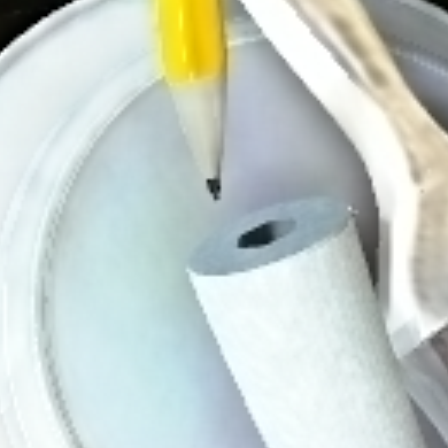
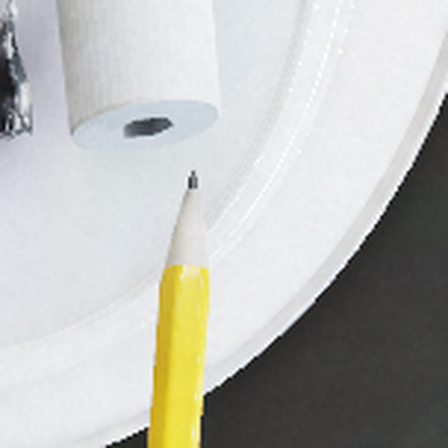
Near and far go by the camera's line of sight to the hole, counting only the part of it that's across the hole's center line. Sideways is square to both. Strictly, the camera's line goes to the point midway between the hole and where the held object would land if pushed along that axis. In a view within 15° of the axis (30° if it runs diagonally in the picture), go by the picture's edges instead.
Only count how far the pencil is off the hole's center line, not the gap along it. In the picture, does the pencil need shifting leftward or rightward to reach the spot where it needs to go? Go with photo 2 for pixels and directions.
It needs shifting leftward.

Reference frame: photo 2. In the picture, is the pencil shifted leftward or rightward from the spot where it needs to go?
It's shifted rightward.

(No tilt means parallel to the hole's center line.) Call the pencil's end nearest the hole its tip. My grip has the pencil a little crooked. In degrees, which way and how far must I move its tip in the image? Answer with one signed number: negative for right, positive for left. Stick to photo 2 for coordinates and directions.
10°

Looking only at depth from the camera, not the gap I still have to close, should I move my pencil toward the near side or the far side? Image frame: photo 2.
Toward the far side.
